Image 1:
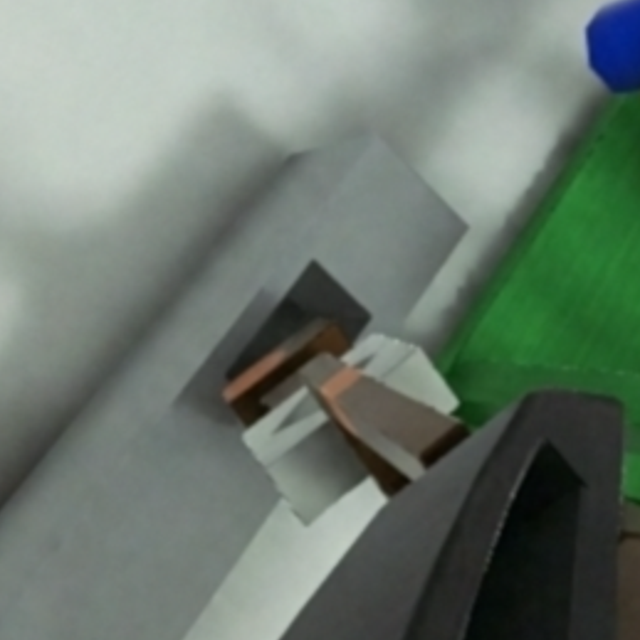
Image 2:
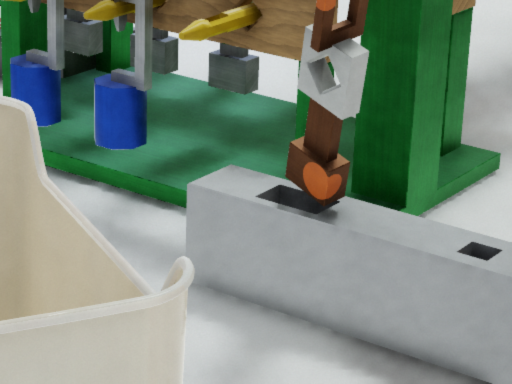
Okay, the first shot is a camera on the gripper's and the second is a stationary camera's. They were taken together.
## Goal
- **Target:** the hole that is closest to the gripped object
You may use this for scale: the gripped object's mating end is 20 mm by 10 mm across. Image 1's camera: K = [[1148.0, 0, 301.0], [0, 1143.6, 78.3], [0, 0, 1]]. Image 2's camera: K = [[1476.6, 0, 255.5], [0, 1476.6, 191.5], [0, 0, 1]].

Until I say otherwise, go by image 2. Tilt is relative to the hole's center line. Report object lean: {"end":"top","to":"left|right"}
{"end":"top","to":"right"}

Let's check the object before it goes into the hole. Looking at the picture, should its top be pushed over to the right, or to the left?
Left

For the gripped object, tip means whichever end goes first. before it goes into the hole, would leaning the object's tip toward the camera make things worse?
no

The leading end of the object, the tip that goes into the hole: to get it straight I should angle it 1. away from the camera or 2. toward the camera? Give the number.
2

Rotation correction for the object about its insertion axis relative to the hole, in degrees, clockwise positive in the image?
-13

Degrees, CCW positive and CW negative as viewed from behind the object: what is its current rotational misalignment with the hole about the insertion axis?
-13°

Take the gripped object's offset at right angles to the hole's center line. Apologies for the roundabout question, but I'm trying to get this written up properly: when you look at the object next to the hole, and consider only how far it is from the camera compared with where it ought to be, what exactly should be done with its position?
Move it farther from the camera

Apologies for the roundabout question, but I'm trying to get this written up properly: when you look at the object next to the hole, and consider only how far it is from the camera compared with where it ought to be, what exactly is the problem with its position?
It's too close to the camera

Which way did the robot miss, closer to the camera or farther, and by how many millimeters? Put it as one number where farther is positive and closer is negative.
-5 mm

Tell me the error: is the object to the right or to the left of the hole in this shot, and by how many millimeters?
To the right, 6 millimeters

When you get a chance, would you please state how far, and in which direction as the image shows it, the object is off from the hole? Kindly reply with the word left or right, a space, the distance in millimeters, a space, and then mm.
right 6 mm

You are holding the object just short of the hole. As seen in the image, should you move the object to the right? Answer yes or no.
No
